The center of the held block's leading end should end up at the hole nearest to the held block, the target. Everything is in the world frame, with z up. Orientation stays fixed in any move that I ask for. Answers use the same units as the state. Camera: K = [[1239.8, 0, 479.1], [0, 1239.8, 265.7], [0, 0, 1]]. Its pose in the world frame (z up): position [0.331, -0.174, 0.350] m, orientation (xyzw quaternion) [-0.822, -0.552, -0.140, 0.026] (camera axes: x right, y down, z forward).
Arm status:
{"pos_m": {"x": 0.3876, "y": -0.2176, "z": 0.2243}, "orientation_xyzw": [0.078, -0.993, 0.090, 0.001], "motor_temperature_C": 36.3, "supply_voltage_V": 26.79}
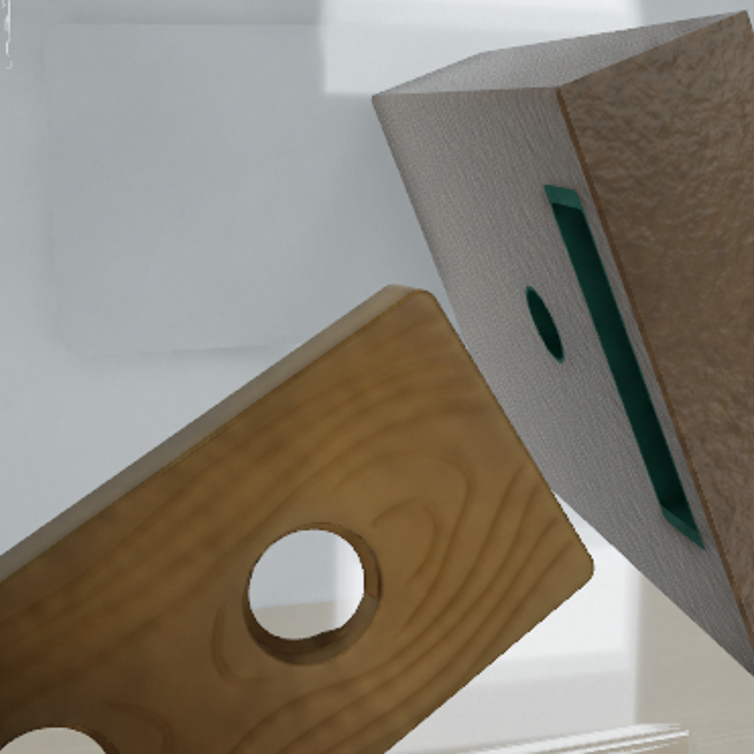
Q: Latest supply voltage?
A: 26.79 V
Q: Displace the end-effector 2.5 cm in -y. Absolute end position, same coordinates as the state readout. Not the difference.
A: {"x": 0.3876, "y": -0.2426, "z": 0.2243}
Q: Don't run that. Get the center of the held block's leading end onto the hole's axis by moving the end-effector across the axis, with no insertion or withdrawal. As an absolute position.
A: {"x": 0.3885, "y": -0.2176, "z": 0.2211}
